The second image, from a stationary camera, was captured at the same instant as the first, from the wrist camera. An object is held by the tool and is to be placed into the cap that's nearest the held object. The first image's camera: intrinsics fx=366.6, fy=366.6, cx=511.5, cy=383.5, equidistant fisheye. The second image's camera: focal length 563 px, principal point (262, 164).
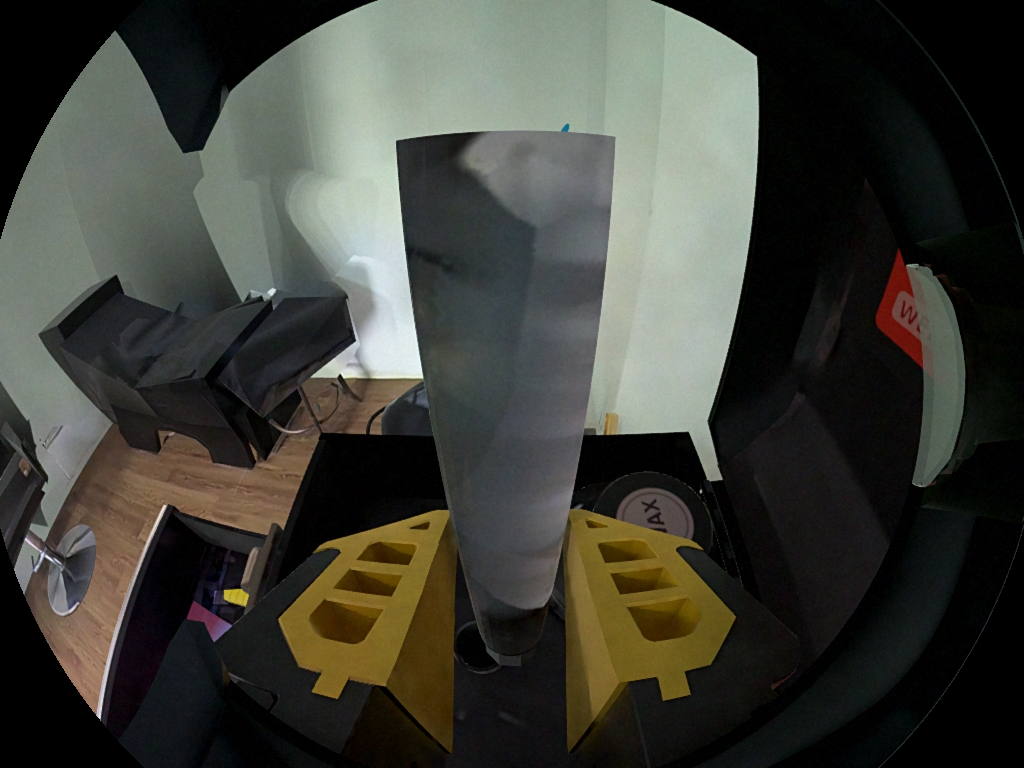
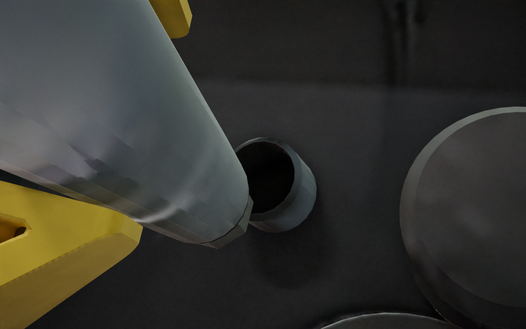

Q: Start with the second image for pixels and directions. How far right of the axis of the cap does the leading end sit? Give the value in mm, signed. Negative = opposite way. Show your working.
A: Leading end at (213, 208), cap at (258, 176)
Gap along the axis ≈ 19.4 mm
Pushed straight in, it lands at (241, 224)
Its miss has a component of 16.4 px left
Scale that way ≈ 3.23 px/mm
Offset = 16.4 / 3.23 = 5.1 mm
Answer: -5.1
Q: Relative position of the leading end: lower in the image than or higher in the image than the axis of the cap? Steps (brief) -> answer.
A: Leading end at (213, 208), cap at (258, 176)
Gap along the axis ≈ 19.4 mm
Pushed straight in, it lands at (241, 224)
Its miss has a component of 46.5 px down in the image
Scale that way ≈ 3.33 px/mm
Offset = 46.5 / 3.33 = 14.0 mm
Answer: Lower
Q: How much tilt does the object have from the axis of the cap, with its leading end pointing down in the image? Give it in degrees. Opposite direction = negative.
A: -3
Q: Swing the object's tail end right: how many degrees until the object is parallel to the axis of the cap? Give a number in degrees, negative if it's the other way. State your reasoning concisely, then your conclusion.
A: Leading end at (213, 208)
50 mm back along its center line: (158, 151)
If it were straight, that would be at (97, 141)
The difference has a component of 57.9 px right
At about 4.99 px/mm, that's 57.9 / 4.99 = 11.6 mm
Its tail end leans asin(11.6 / 50) = 13° that way, so its leading end points left
Answer: -13
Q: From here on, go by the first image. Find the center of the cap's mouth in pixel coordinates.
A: (479, 645)
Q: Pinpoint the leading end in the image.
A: (511, 644)
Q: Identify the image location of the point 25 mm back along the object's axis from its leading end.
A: (510, 620)
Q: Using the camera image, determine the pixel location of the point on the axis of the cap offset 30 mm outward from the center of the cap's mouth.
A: (472, 635)
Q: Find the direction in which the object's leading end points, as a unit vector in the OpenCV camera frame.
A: [0.01, 0.89, 0.46]
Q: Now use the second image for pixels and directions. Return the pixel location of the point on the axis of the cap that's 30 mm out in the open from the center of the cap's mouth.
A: (216, 141)
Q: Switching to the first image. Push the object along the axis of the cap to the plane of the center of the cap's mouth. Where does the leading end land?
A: (512, 650)
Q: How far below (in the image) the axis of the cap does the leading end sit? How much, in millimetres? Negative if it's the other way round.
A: 2.0
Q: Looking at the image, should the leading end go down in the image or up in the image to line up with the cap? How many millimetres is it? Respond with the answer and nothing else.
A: 2.0 mm up
